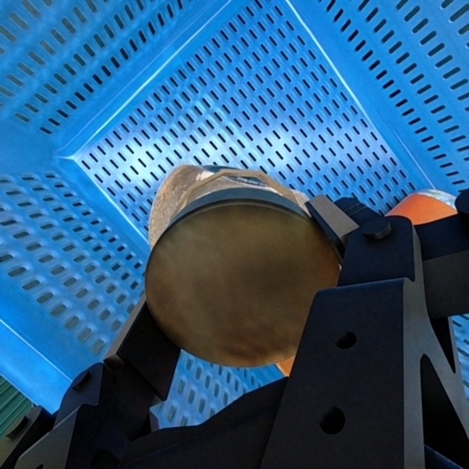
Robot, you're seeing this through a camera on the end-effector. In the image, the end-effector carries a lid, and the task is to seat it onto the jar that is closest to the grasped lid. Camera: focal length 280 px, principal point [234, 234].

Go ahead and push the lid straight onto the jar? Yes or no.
No. Swing the lid's rear end 5 deg to the right and 15 deg toward the top of the picture, pivoting on its leading end. Shift the lid 10.3 mm toward the top of the picture. Then slide it straight on.
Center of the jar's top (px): [238, 240]
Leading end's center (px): [242, 269]
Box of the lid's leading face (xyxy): [158, 186, 327, 336]
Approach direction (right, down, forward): [-0.06, -0.13, 0.99]
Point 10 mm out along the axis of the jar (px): [240, 244]

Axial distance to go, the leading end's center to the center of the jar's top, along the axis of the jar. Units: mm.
Can't tell exactly when looking along the axis: about 3 to 15 mm. A look from the side would settle it.
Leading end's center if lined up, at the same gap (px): [240, 243]
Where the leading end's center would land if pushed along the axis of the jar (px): [240, 264]
